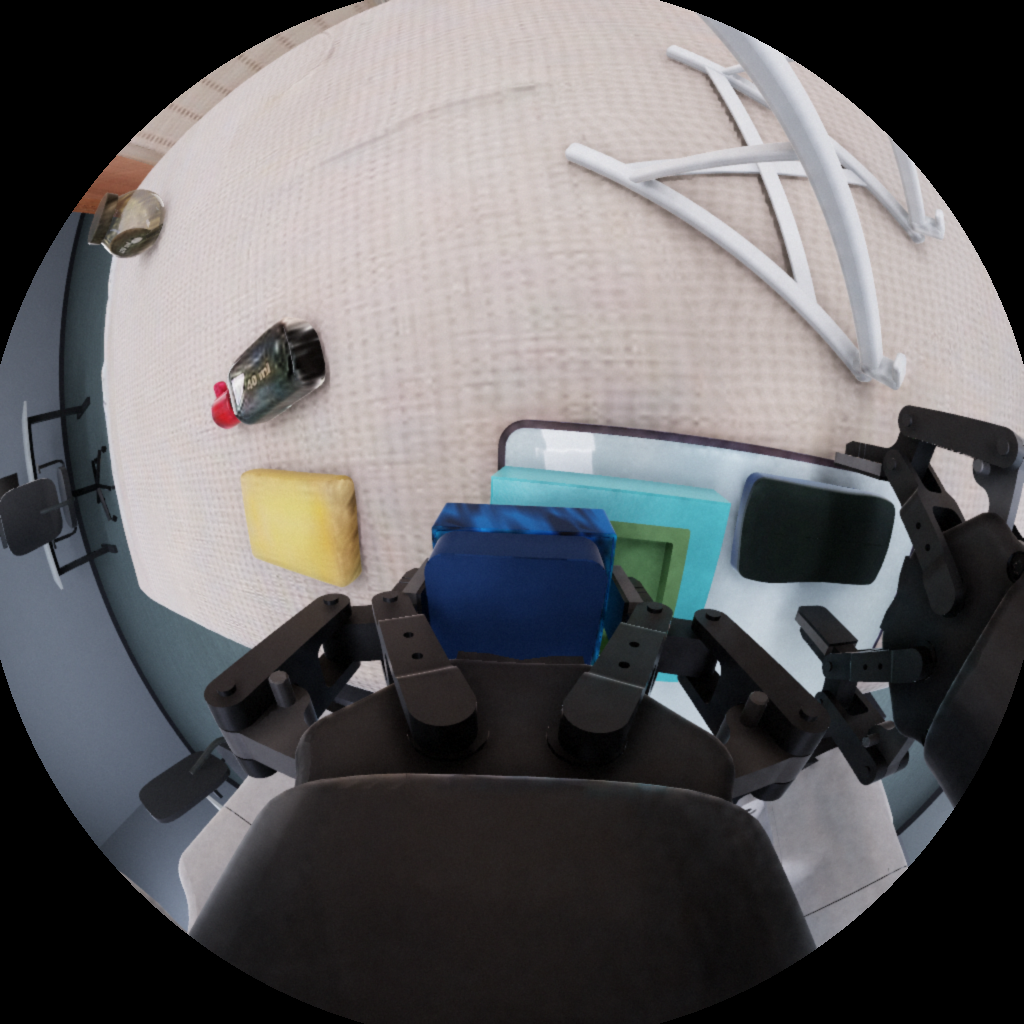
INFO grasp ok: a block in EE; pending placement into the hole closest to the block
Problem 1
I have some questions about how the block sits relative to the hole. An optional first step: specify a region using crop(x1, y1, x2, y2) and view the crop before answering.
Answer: crop(220, 430, 710, 920)
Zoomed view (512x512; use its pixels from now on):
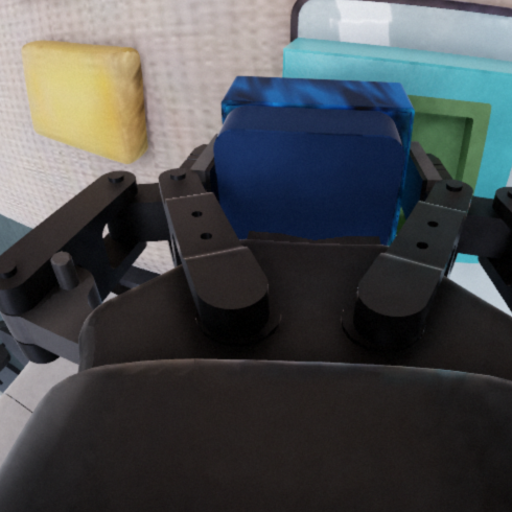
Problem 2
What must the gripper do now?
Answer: Swing the block's rear end 10.1° to the left and 4.0° toward the viewer, pivoting on its leading end. Shift the block 34 mm to the right and 17 mm away from the viewer. Then slide it straight in.
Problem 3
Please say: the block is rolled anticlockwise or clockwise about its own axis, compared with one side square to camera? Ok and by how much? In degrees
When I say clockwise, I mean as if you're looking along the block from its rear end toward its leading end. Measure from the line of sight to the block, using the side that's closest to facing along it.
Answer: clockwise, 1.7°
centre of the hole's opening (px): (391, 177)
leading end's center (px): (318, 150)
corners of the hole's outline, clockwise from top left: (322, 100), (479, 118), (446, 240), (312, 223)
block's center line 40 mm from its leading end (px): (316, 214)
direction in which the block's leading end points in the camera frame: [0.04, -0.38, 0.93]
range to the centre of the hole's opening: 18.4 cm
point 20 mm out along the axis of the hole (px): (390, 201)
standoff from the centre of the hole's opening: 18 mm
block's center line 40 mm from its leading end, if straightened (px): (296, 204)
